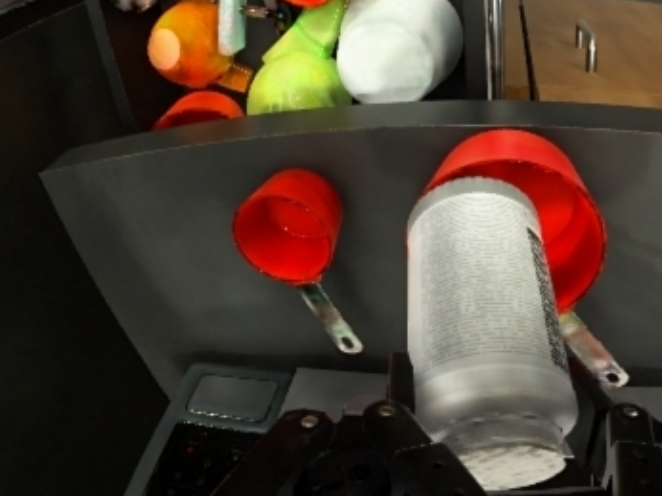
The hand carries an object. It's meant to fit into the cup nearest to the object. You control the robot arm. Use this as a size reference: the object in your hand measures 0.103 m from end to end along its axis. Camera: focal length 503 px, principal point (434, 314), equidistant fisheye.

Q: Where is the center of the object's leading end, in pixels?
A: (472, 223)
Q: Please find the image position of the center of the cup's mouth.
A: (505, 252)
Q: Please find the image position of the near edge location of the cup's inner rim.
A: (514, 163)
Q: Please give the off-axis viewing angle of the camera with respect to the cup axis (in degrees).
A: 37°
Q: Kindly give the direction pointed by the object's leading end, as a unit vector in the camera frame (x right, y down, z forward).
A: [-0.03, -0.81, 0.59]
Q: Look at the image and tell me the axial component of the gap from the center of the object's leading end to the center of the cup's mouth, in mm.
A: 13.4 mm
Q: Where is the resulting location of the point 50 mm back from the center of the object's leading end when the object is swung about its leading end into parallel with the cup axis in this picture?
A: (461, 307)
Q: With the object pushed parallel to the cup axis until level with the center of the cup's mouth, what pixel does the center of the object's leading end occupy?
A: (474, 206)
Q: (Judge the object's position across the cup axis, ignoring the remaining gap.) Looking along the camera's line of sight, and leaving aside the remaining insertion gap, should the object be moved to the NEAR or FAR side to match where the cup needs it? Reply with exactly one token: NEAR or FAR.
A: FAR
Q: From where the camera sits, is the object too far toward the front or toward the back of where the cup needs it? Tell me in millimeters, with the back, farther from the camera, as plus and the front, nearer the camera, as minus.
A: -23.3 mm
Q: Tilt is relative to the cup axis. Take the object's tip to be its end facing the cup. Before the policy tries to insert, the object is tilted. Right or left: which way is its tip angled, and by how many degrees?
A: Left, 9 degrees
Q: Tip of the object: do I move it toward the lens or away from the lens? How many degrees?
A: Away from the lens, 10°
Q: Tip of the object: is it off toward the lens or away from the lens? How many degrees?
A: Toward the lens, 10°
